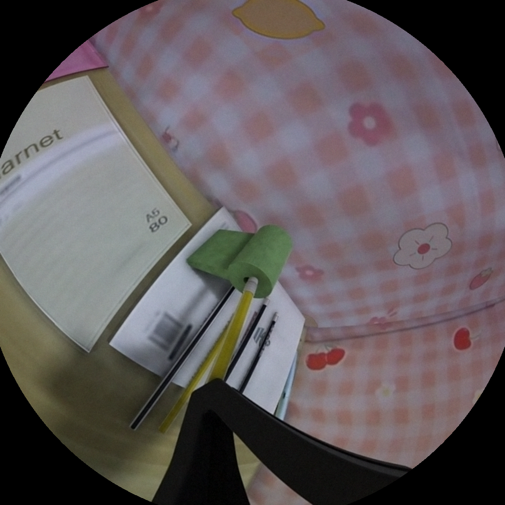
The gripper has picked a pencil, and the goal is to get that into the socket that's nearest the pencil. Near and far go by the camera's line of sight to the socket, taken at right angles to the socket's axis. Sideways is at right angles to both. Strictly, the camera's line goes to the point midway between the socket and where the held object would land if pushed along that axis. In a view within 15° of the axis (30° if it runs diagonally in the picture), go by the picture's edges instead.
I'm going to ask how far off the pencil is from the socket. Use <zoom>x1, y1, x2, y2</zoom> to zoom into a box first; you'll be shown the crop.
<zoom>200, 230, 300, 330</zoom>
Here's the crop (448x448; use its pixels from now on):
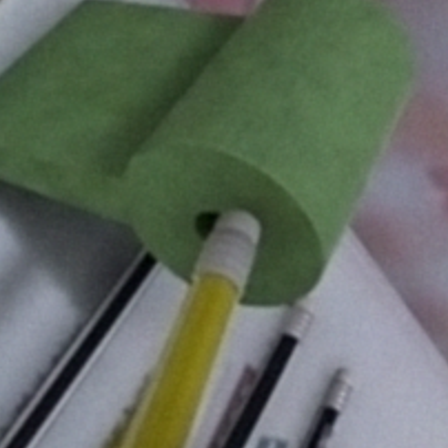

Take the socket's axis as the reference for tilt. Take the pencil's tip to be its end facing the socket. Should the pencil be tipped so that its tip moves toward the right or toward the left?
Its tip should move toward the right.

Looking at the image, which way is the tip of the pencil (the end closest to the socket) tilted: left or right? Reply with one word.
left

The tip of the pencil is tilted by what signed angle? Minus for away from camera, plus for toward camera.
-11°

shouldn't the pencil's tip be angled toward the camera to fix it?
yes

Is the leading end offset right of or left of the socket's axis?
right

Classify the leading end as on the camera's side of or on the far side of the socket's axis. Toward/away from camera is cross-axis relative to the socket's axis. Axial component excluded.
camera's side

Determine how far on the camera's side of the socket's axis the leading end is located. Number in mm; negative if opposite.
5.8

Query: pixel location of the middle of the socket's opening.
(218, 231)

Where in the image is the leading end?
(239, 224)

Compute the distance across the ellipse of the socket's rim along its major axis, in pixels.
55 px

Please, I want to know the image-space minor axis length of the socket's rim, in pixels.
33 px

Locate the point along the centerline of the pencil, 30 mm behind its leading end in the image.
(183, 371)

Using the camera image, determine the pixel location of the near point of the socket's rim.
(227, 217)

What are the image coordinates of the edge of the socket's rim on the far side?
(209, 245)

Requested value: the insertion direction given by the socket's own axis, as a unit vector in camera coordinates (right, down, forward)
[0.41, -0.57, 0.71]

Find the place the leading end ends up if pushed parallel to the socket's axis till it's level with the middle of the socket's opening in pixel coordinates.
(242, 219)
